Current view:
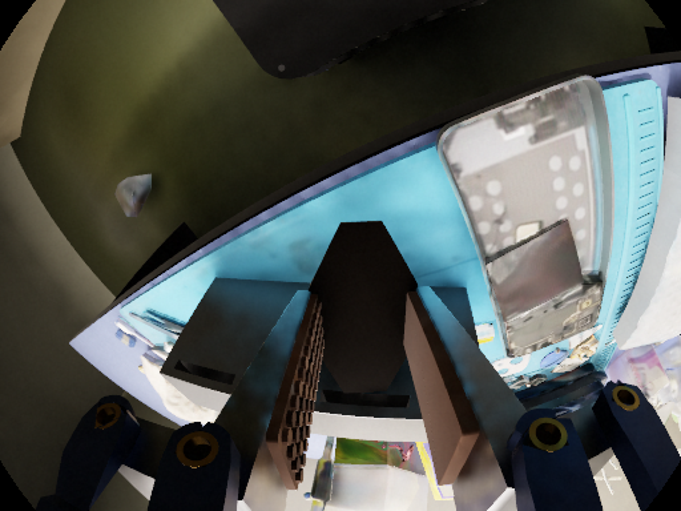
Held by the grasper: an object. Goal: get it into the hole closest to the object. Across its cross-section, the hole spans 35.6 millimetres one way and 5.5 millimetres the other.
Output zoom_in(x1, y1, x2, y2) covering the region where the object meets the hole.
zoom_in(250, 170, 500, 420)
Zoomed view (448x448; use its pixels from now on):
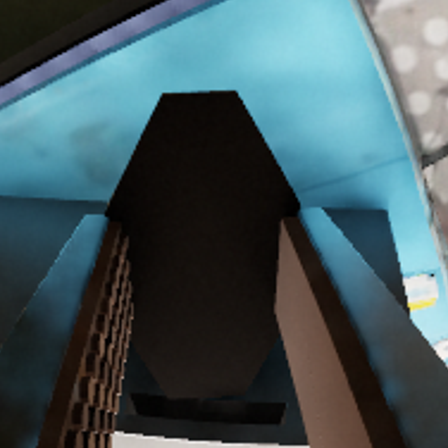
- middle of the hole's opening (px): [205, 410]
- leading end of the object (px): [206, 395]
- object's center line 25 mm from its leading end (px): [205, 300]
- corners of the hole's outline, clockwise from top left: [128, 392], [286, 402], [286, 425], [124, 413]
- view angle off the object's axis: 45°
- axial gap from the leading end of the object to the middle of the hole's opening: 4.5 mm
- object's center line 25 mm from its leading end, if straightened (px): [203, 338]
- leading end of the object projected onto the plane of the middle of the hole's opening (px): [206, 402]
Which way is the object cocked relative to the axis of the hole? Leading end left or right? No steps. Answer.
left
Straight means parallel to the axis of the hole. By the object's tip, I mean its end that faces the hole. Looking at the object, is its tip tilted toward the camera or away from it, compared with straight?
toward
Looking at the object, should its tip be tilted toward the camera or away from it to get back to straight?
away
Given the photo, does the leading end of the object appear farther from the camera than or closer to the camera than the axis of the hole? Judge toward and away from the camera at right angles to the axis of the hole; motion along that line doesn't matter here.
farther
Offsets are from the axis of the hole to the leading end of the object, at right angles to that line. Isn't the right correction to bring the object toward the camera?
Yes
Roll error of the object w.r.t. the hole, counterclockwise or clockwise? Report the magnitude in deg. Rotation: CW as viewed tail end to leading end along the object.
9° counterclockwise
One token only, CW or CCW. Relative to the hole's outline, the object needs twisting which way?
CW
